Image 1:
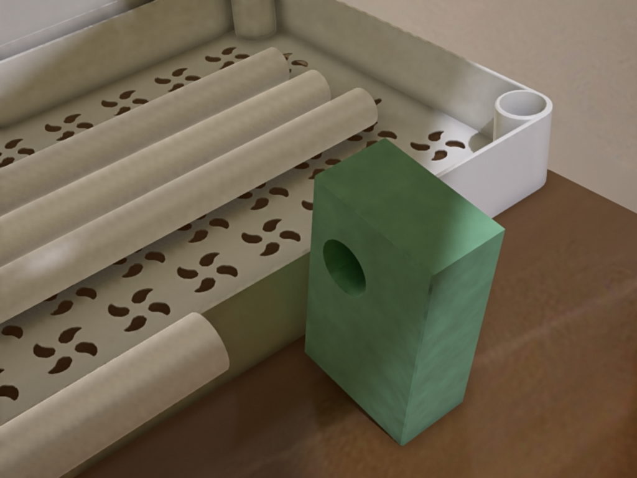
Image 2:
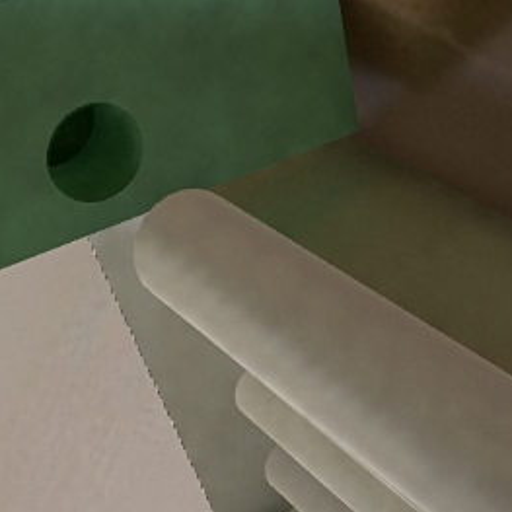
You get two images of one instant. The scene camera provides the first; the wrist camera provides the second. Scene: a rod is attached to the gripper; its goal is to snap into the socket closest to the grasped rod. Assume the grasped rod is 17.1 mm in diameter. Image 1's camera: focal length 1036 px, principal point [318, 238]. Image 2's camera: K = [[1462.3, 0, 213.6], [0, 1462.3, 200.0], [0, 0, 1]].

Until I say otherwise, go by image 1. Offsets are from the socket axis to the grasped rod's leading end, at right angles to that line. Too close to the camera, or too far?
Too close.
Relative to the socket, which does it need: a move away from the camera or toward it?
away
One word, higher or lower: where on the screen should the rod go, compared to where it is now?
lower
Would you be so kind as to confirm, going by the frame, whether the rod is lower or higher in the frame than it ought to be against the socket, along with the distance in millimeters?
Higher, 2 mm
